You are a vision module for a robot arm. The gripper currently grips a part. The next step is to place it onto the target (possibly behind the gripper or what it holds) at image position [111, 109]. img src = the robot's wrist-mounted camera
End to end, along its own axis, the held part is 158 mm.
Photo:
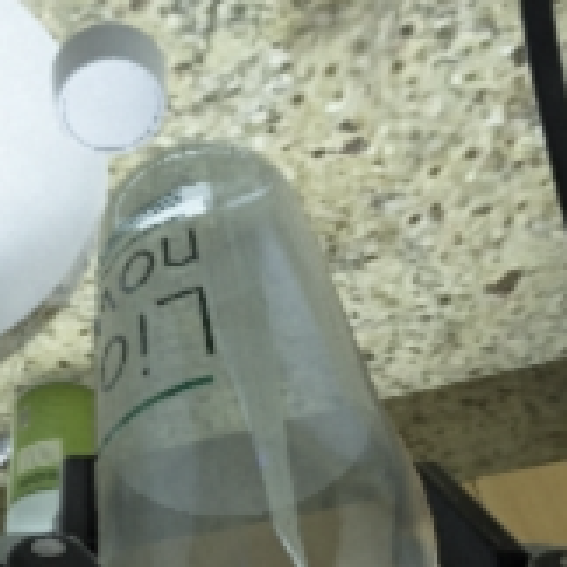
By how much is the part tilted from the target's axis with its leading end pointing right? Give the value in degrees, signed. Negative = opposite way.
0
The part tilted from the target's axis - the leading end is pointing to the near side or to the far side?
far side
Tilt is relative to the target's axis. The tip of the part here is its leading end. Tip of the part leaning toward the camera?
No
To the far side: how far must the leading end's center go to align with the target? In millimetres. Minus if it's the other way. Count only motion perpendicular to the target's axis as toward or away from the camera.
-20.5
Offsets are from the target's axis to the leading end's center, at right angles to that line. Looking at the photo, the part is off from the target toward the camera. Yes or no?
No
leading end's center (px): (198, 227)
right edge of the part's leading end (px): (297, 213)
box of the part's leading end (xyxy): [101, 138, 297, 304]
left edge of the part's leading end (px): (102, 240)
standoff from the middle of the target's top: 36.7 mm
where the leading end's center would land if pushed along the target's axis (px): (185, 156)
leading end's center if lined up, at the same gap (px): (116, 177)
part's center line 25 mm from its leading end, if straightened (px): (208, 285)
